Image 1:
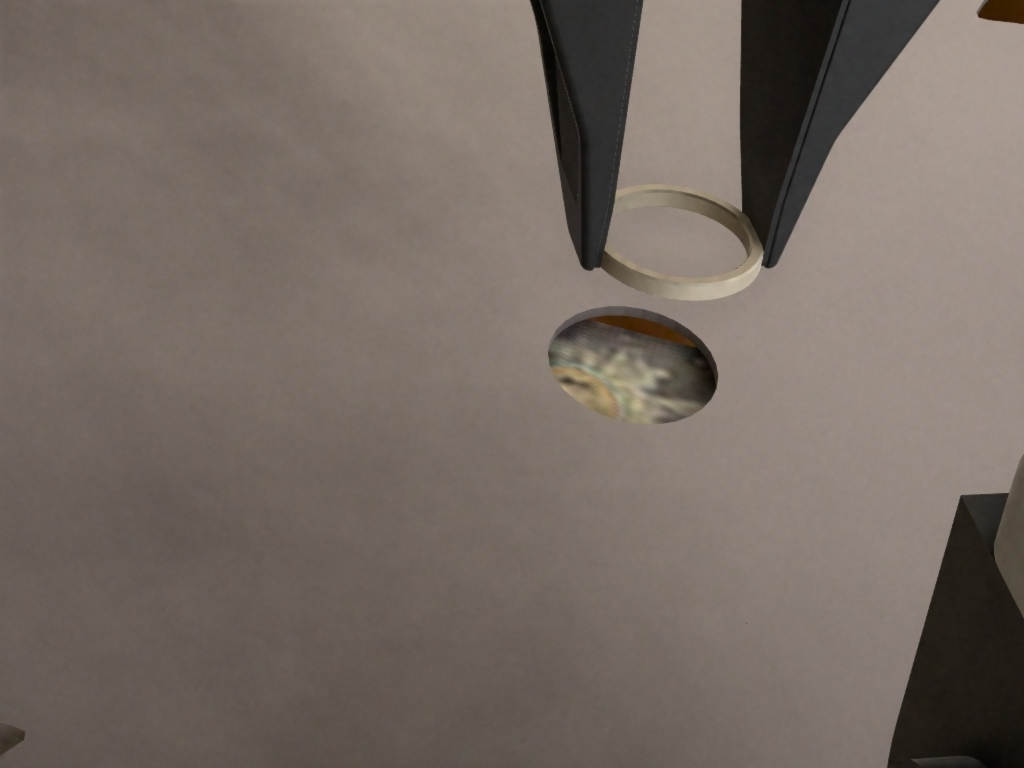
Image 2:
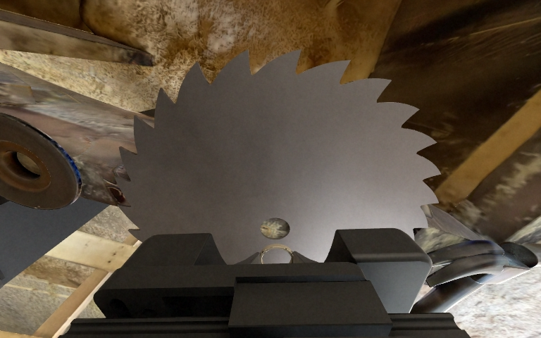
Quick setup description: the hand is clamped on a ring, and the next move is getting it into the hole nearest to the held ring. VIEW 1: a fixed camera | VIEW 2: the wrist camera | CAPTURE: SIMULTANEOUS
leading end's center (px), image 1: [673, 249]
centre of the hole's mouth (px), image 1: [633, 364]
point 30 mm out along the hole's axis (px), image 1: [665, 236]
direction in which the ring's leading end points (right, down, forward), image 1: [-0.14, 0.80, 0.59]
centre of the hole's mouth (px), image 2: [275, 229]
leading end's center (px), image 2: [276, 257]
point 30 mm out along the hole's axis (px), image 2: [275, 255]
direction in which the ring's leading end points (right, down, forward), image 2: [0.01, -0.35, 0.94]
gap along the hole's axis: 29.4 mm
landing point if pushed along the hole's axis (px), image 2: [275, 231]
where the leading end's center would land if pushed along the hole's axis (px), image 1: [640, 374]
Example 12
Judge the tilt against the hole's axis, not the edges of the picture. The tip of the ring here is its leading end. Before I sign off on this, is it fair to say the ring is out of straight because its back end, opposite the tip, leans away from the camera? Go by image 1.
Yes
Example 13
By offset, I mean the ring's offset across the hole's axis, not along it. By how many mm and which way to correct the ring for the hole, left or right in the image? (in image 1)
1.8 mm left
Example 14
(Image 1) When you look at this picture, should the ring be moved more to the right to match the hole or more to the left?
left
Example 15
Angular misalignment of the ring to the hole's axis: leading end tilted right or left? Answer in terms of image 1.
right
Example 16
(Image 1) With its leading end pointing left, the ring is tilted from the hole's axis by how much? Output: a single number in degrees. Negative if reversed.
-2.3
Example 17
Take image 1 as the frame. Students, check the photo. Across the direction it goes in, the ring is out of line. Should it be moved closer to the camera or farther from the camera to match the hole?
Farther
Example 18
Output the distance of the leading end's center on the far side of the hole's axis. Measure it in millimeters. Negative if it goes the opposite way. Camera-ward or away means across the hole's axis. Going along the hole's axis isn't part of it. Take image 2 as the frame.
2.7
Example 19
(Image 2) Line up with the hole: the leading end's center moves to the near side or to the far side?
near side
